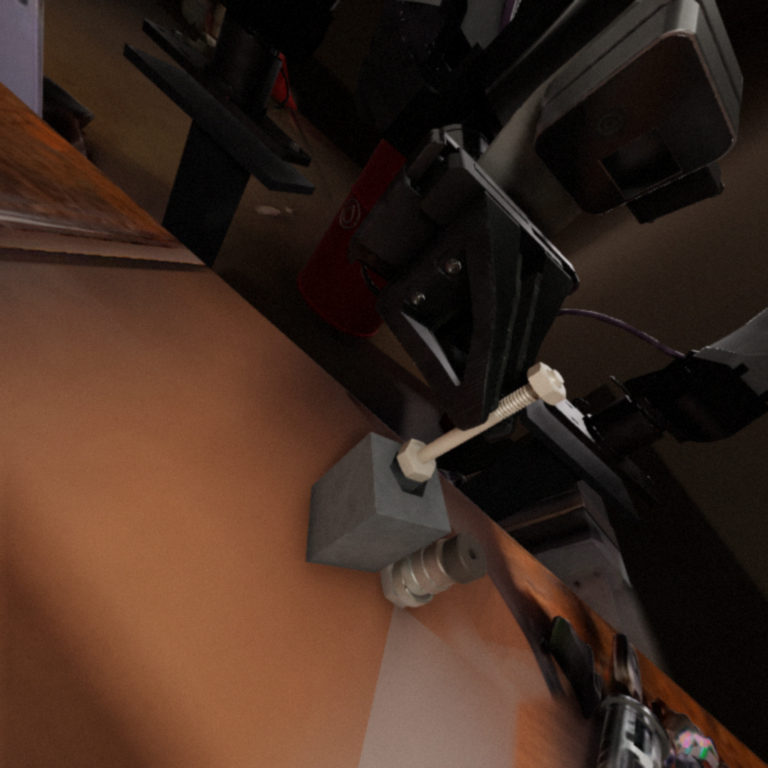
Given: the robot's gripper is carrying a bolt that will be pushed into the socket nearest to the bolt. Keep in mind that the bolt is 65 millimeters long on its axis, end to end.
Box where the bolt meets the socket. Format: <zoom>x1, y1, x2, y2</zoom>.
<zoom>320, 300, 550, 530</zoom>
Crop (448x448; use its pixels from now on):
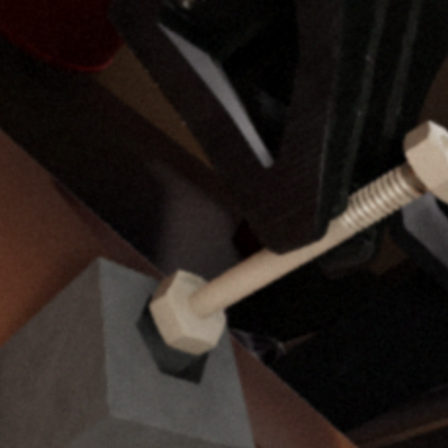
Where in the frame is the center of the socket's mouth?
(173, 338)
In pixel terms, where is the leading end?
(178, 318)
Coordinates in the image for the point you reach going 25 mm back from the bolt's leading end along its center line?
(265, 266)
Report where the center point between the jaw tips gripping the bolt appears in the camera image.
(319, 249)
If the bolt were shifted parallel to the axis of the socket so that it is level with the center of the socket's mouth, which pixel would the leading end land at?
(167, 326)
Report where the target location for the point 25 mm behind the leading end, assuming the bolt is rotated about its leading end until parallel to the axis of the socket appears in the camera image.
(263, 254)
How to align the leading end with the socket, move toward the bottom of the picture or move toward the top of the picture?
down
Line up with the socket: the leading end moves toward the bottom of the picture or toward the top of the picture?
down
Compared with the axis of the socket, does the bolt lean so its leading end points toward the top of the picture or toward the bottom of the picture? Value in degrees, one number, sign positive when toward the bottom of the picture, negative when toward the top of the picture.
-5
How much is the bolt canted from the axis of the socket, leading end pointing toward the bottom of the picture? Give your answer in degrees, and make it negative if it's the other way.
-5
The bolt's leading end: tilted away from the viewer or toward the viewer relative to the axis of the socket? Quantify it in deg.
4° away
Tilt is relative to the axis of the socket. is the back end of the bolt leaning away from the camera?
no
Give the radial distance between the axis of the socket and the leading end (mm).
2.9
